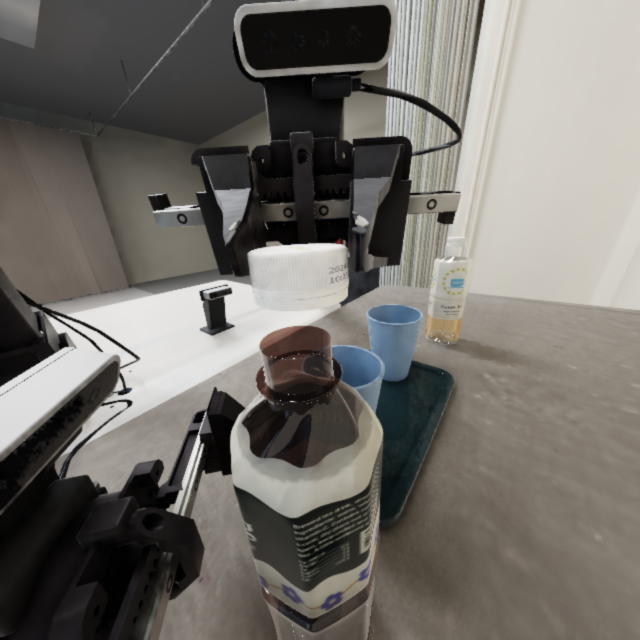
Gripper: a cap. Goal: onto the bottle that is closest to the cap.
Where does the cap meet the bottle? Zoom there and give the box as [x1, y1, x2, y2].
[230, 190, 410, 370]
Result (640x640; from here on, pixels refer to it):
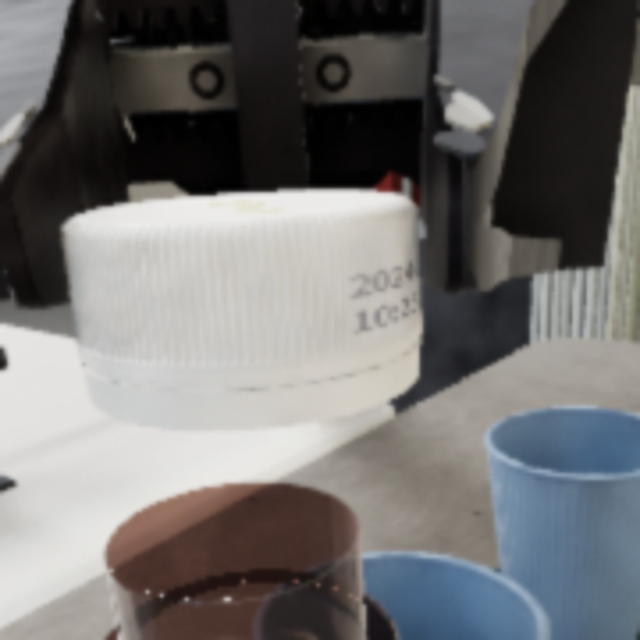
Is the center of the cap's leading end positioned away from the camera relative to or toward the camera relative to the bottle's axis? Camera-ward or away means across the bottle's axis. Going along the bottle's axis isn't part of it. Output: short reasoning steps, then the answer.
Bottom at (255, 376), bottle at (232, 531)
Gap along the axis ≈ 14.6 mm
Pushed straight on, it lands at (268, 519)
Its miss has a component of 8.1 px away from the camera
Scale that way ≈ 4.53 px/mm
Offset = 8.1 / 4.53 = 1.8 mm
Answer: away
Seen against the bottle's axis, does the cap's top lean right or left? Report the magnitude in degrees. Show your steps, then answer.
Bottom at (255, 376)
10 mm back along its center line: (246, 266)
If it were straight, that would be at (245, 266)
The difference has a component of 0.7 px right
At about 11.48 px/mm, that's 0.7 / 11.48 = 0.1 mm
Its top leans asin(0.1 / 10) = 1° that way, so its bottom points left
Answer: 1° right
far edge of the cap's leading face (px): (248, 339)
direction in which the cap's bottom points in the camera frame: [0.05, 0.93, 0.37]
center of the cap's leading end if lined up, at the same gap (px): (217, 385)
